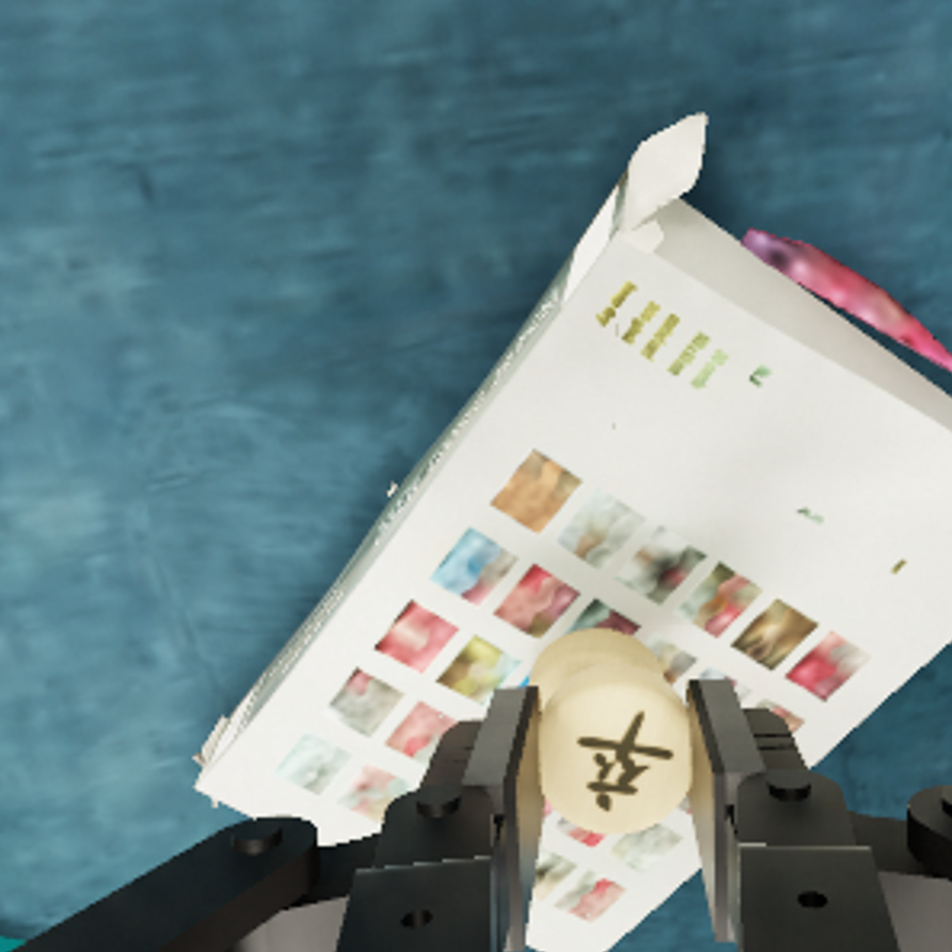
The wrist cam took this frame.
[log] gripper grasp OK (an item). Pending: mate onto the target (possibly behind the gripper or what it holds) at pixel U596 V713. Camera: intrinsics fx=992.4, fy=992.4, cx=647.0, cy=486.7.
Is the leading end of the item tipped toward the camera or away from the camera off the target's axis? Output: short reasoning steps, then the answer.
If it were straight, the item would be seen about 41° from end-on
It's seen about 22° from end-on
Its tail end leans 41 - 22 = 19° toward the camera, so its leading end points away from the camera
=> away
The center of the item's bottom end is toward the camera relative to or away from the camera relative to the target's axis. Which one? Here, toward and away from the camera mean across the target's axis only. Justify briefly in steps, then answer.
Leading end at (615, 736), target at (596, 713)
Gap along the axis ≈ 15.3 mm
Pushed straight on, it lands at (615, 677)
Its miss has a component of 36.4 px toward the camera
Scale that way ≈ 4.43 px/mm
Offset = 36.4 / 4.43 = 8.2 mm
=> toward
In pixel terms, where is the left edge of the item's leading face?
(537, 735)
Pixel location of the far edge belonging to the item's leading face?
(613, 809)
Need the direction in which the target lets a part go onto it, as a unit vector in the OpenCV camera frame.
[-0.03, -0.46, 0.89]
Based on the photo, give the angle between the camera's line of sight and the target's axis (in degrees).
40°
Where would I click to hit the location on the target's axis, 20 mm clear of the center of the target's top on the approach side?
(593, 794)
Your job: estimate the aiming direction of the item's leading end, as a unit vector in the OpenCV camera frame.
[-0.04, -0.13, 0.99]
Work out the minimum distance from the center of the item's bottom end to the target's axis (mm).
8.9 mm
